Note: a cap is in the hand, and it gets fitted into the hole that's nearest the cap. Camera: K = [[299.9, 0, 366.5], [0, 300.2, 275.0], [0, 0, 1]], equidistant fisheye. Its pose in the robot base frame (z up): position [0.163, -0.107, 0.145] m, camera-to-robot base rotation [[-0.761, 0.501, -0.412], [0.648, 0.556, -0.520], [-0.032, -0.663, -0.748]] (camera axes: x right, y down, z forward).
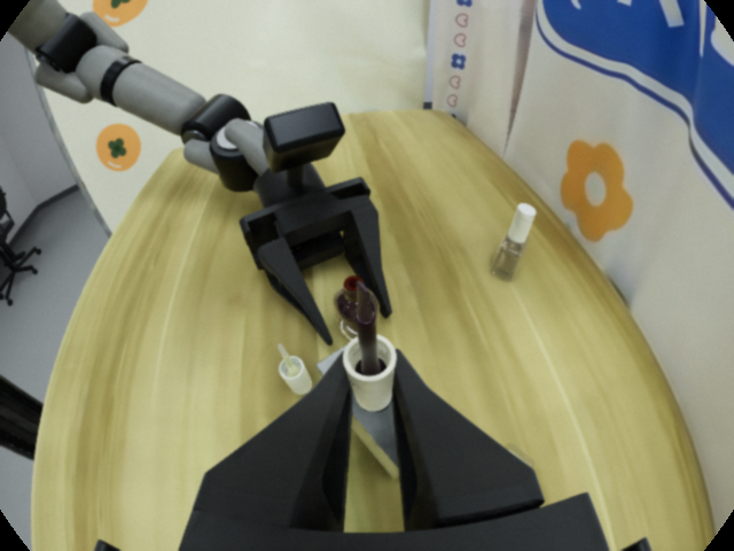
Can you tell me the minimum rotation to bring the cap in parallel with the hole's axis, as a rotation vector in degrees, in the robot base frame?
[0, -2, 0]
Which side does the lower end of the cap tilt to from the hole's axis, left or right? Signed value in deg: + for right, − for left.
+1
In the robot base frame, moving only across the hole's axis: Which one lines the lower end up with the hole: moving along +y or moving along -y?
-y
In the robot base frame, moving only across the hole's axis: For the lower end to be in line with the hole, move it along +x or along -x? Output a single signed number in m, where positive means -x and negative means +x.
+0.0016
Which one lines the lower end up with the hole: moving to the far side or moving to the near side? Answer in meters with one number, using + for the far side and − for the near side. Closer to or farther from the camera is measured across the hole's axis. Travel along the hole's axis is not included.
+0.0019
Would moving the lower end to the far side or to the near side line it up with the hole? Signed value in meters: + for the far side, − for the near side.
+0.0019
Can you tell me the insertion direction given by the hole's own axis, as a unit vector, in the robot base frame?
[0.00, 0.00, -1.00]
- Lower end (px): (373, 394)
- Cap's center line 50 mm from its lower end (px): (368, 343)
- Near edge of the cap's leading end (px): (374, 411)
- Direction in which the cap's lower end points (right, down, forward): [0.05, 0.64, 0.76]
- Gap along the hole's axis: 0.0060 m
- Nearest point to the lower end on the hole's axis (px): (374, 390)
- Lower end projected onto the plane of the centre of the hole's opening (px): (373, 398)
